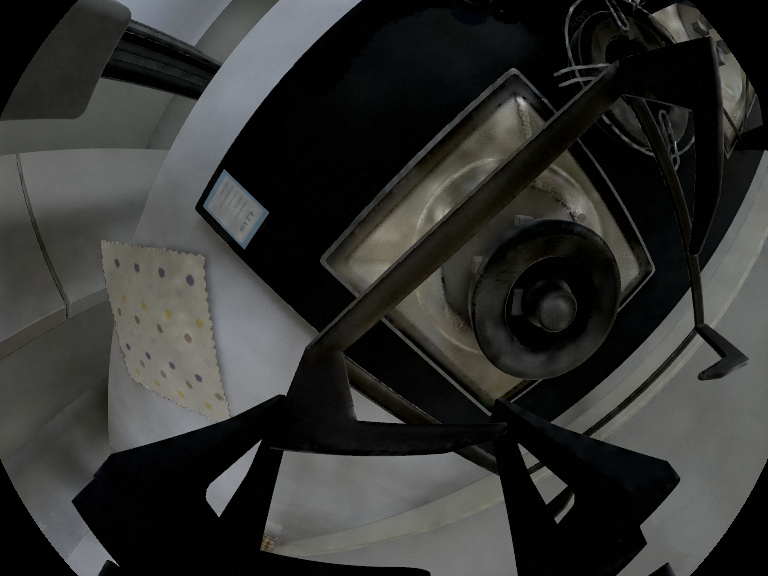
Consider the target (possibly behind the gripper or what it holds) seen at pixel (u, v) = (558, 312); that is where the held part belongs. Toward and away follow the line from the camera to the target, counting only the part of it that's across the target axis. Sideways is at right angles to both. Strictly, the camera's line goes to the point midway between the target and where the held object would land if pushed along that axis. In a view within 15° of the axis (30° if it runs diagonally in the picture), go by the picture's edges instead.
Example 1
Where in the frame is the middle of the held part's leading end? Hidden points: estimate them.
(583, 341)
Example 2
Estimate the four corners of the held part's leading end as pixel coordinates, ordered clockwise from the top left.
(301, 350), (618, 57), (703, 324), (513, 482)
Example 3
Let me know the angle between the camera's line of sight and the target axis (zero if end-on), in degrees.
35
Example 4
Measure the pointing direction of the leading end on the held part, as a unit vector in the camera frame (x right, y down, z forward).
[0.01, -0.40, 0.92]
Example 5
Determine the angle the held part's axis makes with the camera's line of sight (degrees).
51
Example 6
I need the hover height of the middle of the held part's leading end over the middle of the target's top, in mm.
40.8
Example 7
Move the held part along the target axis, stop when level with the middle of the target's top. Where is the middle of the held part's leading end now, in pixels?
(557, 314)
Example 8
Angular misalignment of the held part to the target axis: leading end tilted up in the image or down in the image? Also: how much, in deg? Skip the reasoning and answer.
0°
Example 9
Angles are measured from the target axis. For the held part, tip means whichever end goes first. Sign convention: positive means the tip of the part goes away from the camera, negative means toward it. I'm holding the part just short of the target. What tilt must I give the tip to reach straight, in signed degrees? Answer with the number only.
8
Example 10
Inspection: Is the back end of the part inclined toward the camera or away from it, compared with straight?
The back end is inclined 8° away from the camera.
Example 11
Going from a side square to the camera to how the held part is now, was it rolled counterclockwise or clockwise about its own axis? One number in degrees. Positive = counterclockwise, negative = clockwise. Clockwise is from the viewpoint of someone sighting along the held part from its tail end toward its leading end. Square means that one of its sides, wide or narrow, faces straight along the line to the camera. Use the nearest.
-8
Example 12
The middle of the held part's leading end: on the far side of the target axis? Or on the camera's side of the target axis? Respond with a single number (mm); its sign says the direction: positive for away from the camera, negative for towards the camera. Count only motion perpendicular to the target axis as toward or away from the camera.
-0.1
